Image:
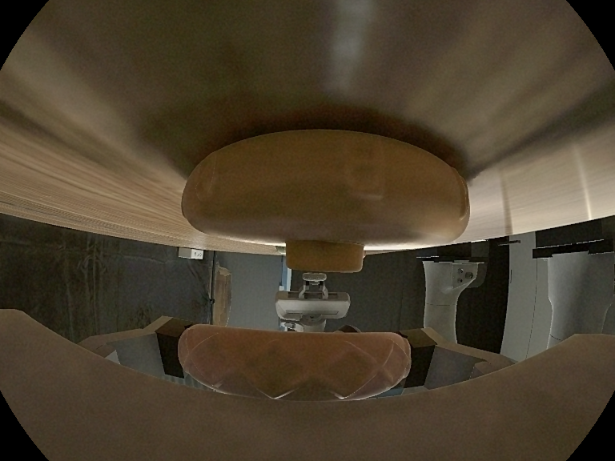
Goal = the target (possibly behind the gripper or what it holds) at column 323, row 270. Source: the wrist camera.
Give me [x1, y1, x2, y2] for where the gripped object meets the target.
[160, 170, 450, 460]
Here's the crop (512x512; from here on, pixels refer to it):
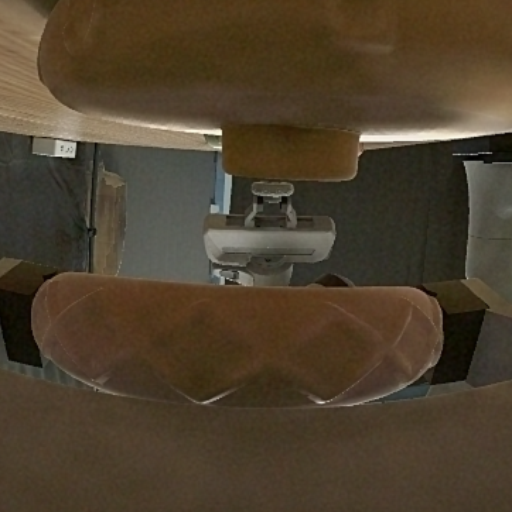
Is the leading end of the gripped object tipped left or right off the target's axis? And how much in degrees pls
left, 1 degree
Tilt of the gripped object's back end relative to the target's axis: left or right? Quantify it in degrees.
right, 1 degree
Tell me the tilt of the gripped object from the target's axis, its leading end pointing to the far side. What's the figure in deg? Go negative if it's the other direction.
19
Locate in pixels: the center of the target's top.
(288, 177)
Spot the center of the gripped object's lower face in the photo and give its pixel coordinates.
(239, 290)
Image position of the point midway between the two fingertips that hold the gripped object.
(238, 311)
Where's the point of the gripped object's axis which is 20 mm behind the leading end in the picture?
(235, 387)
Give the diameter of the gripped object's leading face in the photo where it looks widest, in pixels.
369 px
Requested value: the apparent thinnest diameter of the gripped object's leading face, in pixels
17 px
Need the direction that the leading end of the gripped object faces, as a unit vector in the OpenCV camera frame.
[0.03, -0.90, 0.44]
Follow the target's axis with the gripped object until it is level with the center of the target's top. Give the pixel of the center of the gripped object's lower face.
(244, 175)
